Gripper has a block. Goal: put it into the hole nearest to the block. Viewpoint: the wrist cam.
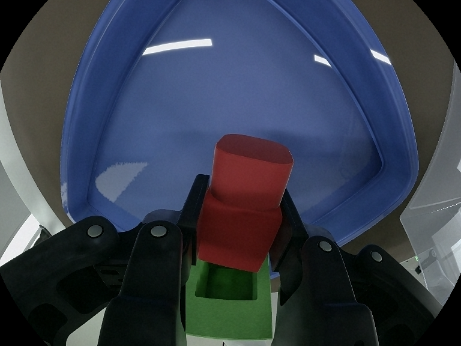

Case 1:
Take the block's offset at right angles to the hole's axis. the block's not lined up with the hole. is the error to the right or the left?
to the right
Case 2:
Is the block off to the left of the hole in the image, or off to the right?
It's off to the right.
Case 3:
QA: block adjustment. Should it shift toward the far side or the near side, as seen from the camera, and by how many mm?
Near side, 13 mm
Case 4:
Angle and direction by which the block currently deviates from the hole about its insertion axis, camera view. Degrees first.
7° clockwise
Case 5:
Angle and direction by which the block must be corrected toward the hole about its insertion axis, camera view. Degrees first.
7° counterclockwise
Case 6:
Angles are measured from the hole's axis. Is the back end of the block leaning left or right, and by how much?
Right, 10°
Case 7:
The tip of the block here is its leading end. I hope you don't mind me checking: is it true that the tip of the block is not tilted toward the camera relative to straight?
No
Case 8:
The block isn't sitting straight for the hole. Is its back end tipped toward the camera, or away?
Away
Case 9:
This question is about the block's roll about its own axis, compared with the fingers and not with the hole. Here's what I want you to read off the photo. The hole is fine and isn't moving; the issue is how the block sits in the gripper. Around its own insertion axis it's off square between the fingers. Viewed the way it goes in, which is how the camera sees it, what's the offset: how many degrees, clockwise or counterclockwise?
7 degrees clockwise
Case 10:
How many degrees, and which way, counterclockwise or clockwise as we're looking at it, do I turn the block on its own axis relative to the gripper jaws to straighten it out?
7 degrees counterclockwise
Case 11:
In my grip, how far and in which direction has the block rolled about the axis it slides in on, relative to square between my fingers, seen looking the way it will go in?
7° clockwise
